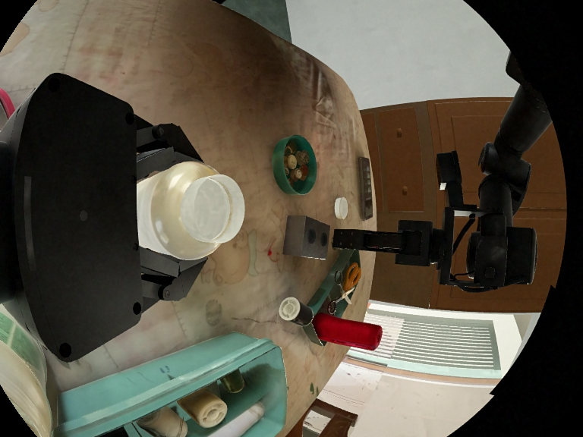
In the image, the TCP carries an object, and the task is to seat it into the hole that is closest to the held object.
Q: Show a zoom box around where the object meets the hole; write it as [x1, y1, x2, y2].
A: [280, 200, 380, 300]
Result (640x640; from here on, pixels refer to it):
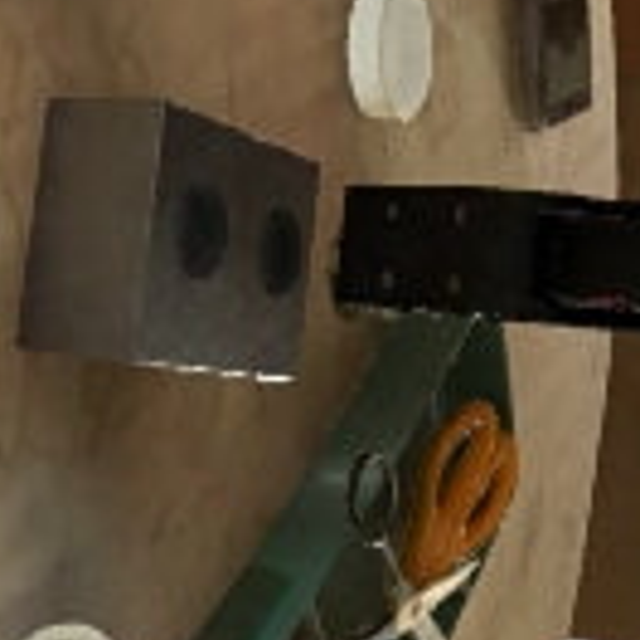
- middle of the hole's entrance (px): x=280, y=252
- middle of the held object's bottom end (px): x=343, y=279
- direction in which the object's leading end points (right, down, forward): [-0.85, 0.13, 0.50]
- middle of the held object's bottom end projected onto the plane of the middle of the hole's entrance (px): x=278, y=274

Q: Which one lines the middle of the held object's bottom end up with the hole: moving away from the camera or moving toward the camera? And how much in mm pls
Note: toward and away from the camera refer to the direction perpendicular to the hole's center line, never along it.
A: Unclear from this view: somewhere between 6.0 mm toward and 5.0 mm away. A closer look or another angle would help.

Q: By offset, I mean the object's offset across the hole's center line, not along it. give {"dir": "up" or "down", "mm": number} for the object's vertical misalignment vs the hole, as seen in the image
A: {"dir": "down", "mm": 5.3}

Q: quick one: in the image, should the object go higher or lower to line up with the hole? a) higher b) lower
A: a

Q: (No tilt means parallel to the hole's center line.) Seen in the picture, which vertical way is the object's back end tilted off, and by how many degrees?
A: Up, 9°

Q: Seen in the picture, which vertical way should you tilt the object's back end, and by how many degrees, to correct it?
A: Down, 9°
